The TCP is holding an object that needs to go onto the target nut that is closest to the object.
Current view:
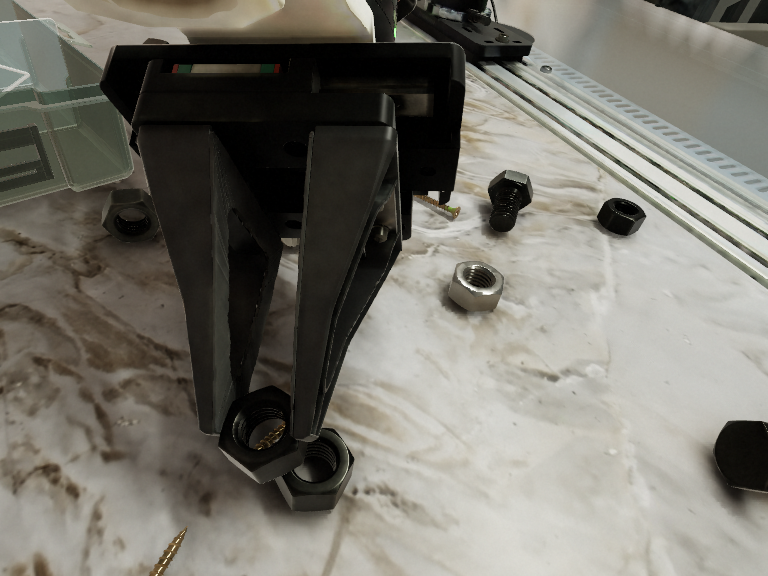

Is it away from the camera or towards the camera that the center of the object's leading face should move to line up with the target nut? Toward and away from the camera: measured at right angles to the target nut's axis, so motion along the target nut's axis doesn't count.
Towards
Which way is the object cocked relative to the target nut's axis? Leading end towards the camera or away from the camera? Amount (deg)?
Away, 6 degrees
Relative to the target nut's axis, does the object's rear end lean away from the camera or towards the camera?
Towards
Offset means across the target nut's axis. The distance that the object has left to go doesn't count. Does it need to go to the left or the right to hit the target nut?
right
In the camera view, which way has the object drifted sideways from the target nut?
To the left
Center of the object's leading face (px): (271, 441)
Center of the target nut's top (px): (315, 458)
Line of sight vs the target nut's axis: 27 degrees
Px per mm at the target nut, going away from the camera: 3.3
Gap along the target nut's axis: 6.6 mm
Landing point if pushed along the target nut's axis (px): (272, 452)
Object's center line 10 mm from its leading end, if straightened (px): (270, 422)
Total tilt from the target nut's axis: 12 degrees
